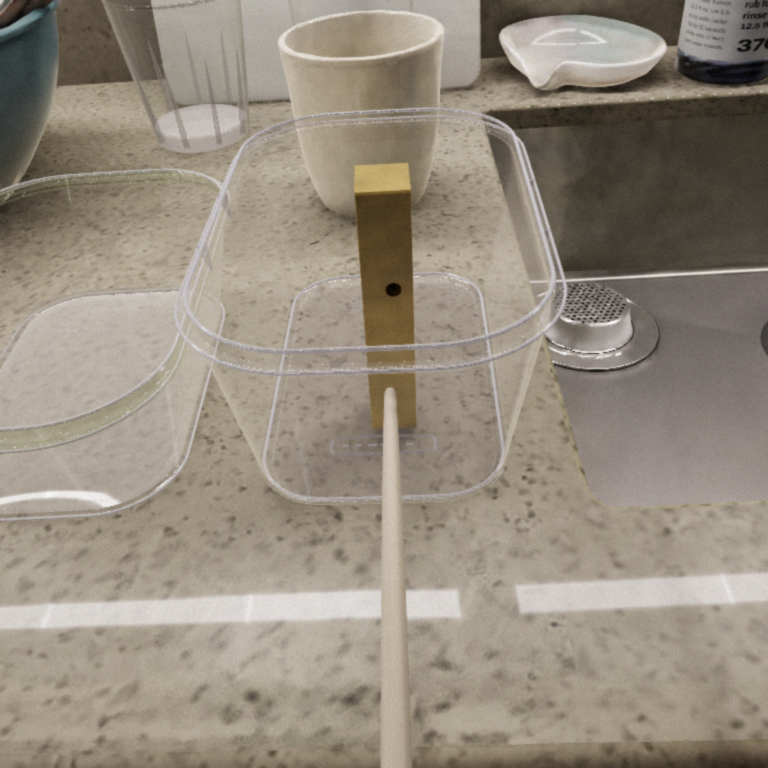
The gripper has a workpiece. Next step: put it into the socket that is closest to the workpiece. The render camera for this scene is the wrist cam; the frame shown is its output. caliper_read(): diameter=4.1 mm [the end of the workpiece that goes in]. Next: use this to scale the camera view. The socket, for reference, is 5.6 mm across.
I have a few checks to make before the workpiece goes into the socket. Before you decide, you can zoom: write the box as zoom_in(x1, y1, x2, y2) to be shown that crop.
zoom_in(250, 220, 510, 480)
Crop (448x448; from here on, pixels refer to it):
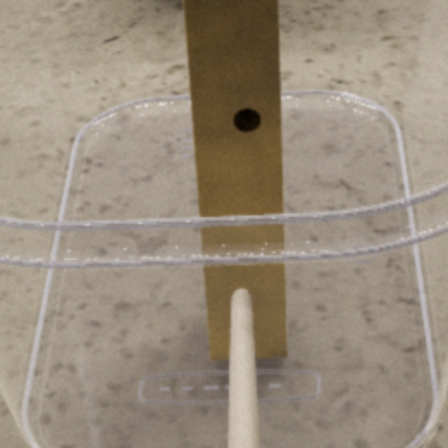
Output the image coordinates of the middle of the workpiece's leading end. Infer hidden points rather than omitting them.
[241, 292]
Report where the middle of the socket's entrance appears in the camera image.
[247, 120]
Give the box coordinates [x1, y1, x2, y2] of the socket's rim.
[233, 108, 261, 132]
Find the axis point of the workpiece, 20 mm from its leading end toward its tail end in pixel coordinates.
[242, 376]
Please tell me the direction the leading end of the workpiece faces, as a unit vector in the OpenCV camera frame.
[-0.01, -0.67, 0.74]
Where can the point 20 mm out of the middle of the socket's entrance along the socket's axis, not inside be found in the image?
[250, 176]
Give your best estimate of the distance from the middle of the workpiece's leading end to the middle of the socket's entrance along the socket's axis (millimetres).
54.5
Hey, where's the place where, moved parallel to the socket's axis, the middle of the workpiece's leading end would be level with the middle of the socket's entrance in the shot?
[233, 121]
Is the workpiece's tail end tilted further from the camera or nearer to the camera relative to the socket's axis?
further
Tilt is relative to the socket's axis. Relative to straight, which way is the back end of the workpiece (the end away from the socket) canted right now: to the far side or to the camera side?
Far side
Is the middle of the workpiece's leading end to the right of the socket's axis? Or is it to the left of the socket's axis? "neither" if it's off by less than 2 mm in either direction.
left
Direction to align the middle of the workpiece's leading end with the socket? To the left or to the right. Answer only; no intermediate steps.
right
